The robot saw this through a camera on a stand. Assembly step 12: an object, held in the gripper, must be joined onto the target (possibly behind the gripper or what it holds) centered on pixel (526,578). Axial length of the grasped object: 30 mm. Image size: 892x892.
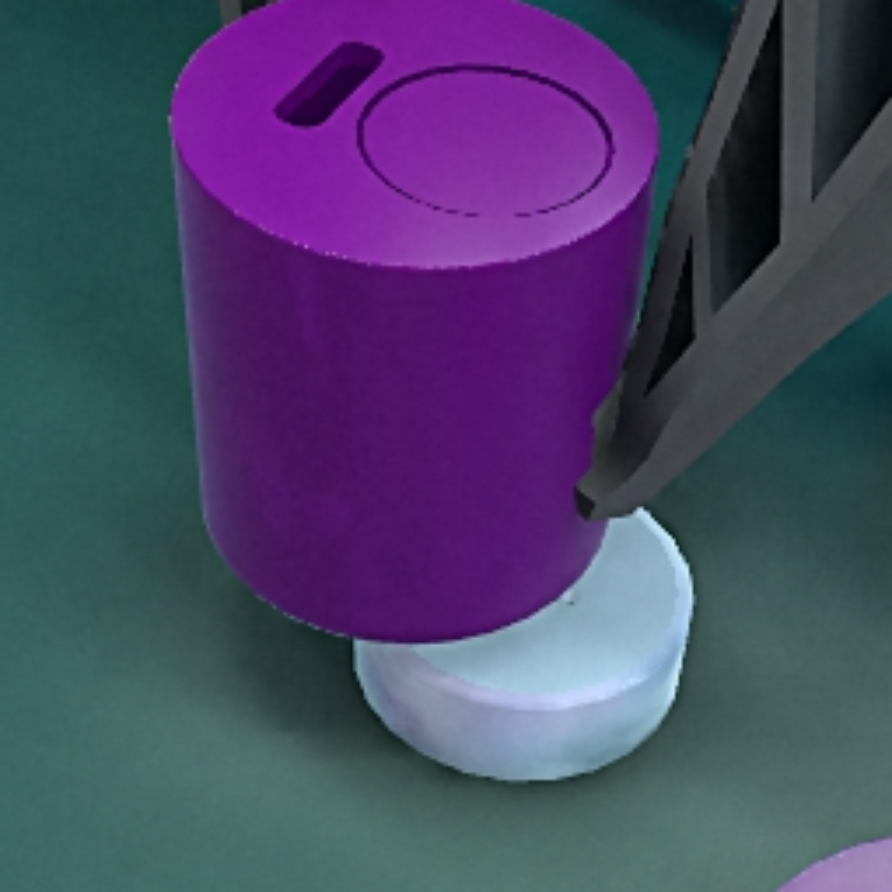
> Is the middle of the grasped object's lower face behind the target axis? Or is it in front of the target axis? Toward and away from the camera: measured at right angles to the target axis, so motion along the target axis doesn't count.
Behind
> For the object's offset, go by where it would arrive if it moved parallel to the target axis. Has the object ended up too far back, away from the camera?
Yes
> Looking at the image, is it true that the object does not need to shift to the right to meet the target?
No
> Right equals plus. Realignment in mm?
8.4 mm
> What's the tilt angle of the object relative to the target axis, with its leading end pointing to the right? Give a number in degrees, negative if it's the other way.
0.8
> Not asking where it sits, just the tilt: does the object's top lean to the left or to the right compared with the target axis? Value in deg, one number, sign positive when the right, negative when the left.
-0.8
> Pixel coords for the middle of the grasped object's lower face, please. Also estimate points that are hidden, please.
(408, 493)
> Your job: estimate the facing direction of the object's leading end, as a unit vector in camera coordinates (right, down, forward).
[-0.10, 0.65, 0.75]
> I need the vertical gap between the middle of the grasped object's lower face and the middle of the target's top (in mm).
3.1
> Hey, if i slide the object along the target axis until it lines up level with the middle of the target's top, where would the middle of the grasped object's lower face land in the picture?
(406, 526)
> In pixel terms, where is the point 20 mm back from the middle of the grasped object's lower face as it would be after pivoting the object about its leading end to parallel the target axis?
(419, 252)
